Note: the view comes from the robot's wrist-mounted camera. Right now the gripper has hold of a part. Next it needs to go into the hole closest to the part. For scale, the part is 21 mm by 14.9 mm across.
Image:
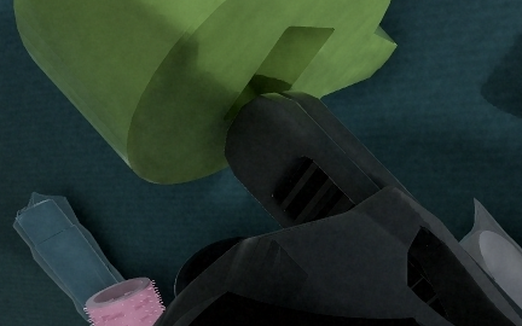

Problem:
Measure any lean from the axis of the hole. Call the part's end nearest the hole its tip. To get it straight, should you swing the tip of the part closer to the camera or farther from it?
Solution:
closer
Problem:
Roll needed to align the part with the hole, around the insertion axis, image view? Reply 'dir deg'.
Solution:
cw 3
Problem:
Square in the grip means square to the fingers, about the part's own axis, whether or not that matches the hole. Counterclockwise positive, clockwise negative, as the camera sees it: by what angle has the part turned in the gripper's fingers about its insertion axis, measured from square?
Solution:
8°
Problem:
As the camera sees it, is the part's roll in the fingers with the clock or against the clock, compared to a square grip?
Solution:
against the clock
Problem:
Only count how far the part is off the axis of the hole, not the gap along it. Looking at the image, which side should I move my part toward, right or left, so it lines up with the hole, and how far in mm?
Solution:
Right, 10 mm
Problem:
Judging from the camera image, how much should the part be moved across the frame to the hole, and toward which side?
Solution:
10 mm toward the right
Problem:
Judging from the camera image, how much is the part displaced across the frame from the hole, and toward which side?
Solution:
10 mm toward the left
